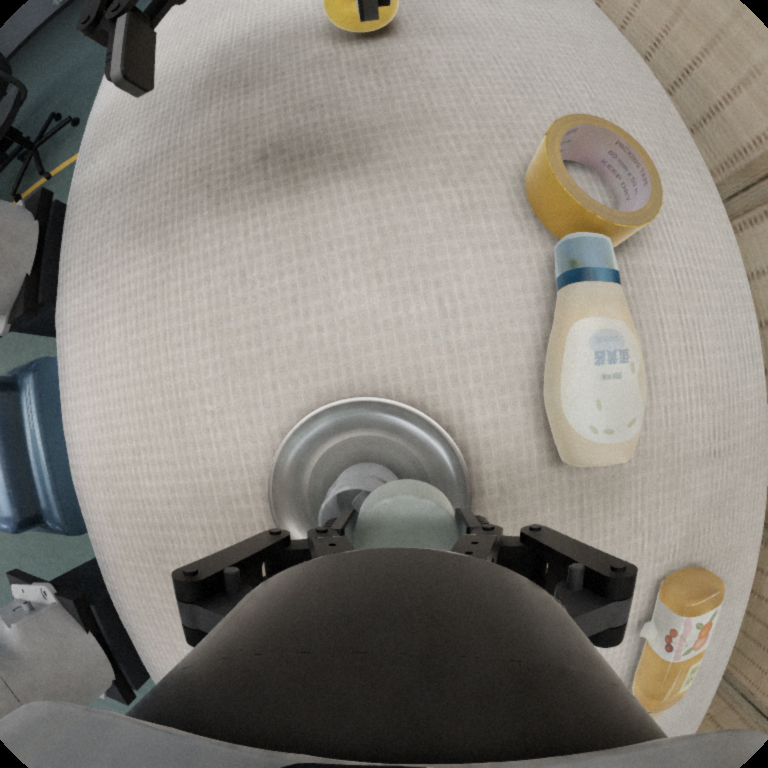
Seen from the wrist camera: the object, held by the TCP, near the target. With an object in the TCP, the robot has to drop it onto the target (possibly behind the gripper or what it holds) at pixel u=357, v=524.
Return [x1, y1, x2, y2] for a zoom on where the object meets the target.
[300, 360, 610, 670]
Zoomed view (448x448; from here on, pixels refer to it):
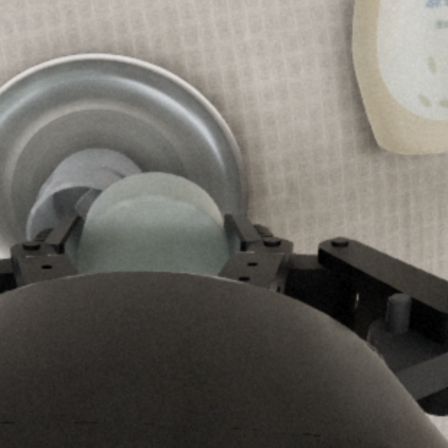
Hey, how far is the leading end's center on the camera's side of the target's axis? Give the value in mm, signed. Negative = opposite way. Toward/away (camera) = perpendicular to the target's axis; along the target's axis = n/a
+8
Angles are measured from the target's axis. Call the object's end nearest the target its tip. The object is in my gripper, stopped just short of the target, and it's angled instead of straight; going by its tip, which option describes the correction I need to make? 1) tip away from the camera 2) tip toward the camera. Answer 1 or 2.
1
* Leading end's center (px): (153, 235)
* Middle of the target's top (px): (83, 237)
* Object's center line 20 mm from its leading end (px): (153, 263)
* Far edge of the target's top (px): (73, 287)
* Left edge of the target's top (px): (26, 223)
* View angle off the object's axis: 28°
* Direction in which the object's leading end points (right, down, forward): [0.06, -0.10, 0.99]
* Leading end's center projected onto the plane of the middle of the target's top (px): (154, 232)
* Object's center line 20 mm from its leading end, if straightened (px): (153, 257)
